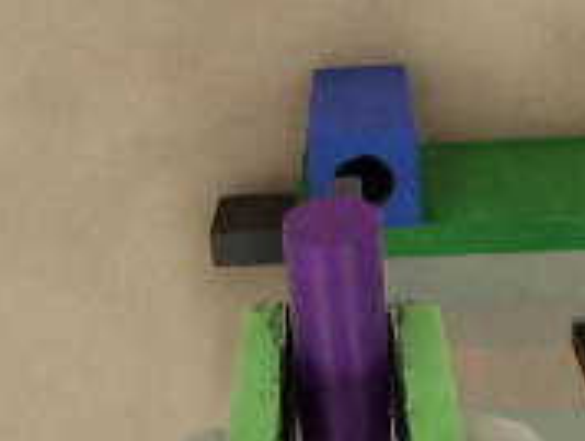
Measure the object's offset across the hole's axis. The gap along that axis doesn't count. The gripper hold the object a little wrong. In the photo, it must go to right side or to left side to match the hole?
Right side
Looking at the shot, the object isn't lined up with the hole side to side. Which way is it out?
Left
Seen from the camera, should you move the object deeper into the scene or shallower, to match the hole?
Deeper
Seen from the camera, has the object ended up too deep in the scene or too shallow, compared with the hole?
Too shallow
